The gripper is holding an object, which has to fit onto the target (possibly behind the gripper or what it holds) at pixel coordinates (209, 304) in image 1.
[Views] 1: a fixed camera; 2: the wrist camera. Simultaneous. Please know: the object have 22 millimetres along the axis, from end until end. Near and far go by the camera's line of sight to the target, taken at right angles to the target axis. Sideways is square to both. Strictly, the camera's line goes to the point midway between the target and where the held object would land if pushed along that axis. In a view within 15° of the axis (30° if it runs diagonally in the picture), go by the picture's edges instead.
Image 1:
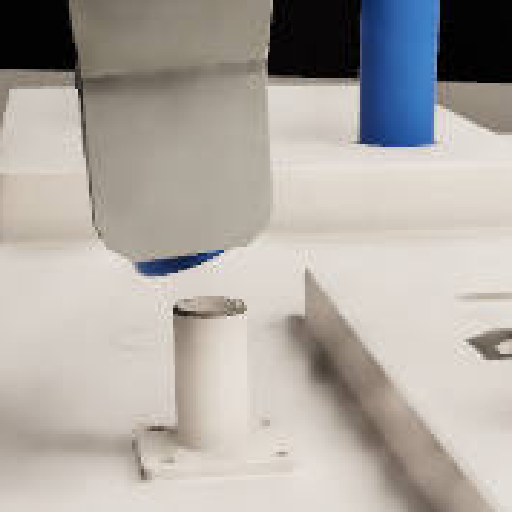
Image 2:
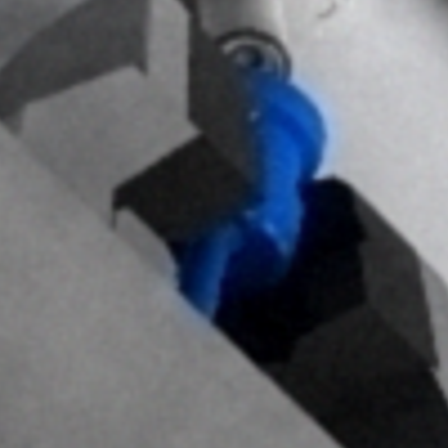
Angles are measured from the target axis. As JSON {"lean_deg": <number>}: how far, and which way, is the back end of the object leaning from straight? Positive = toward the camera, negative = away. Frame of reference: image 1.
{"lean_deg": 5}
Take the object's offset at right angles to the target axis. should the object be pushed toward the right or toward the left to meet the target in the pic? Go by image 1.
toward the right
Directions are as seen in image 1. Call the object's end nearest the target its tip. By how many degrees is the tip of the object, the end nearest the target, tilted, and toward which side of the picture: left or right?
21° to the right
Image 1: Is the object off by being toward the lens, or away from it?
Toward the lens, 1 mm.
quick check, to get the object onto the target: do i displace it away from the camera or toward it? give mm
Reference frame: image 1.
away from the camera, 1 mm
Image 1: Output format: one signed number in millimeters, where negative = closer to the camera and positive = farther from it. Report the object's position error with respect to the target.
-1
